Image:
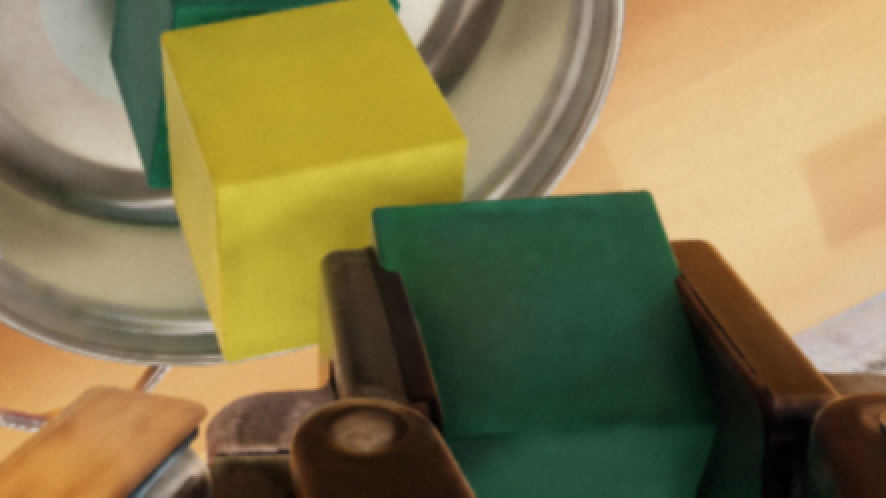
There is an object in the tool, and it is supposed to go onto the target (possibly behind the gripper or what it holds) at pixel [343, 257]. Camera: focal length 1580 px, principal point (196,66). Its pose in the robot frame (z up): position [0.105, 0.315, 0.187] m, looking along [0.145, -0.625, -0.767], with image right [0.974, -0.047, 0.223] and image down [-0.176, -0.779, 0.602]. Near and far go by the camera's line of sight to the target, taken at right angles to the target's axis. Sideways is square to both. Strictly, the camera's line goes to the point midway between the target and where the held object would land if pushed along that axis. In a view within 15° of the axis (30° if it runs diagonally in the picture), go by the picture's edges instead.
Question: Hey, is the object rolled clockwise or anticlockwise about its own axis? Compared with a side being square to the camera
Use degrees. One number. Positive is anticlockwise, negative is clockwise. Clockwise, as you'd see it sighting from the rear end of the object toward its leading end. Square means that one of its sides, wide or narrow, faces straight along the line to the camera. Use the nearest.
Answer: -13
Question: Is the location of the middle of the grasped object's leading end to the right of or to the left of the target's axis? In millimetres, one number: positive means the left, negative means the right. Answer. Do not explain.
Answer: -14.4
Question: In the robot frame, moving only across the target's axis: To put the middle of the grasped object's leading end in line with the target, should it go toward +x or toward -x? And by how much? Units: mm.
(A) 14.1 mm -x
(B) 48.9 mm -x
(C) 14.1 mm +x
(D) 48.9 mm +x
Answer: A
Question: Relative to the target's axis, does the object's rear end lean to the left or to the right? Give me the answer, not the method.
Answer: Left
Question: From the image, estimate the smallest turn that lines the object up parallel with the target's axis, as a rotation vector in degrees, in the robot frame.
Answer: [-2, 11, 0]
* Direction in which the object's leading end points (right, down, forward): [-0.04, -0.65, 0.76]
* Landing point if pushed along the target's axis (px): (460,213)
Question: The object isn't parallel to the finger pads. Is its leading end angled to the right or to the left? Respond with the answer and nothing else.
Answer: Left
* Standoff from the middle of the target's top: 12.2 mm
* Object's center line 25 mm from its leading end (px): (547,484)
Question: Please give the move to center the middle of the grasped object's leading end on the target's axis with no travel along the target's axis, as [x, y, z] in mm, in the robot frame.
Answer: [-14.1, -3.4, 0.0]
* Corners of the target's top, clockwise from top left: (214,188), (471,139), (456,318), (224,367)
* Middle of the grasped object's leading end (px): (500,288)
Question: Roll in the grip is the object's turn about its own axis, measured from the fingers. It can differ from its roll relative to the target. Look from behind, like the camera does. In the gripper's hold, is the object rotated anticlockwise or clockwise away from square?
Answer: It's rotated anticlockwise by 2 degrees.
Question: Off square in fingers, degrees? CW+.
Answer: -2°
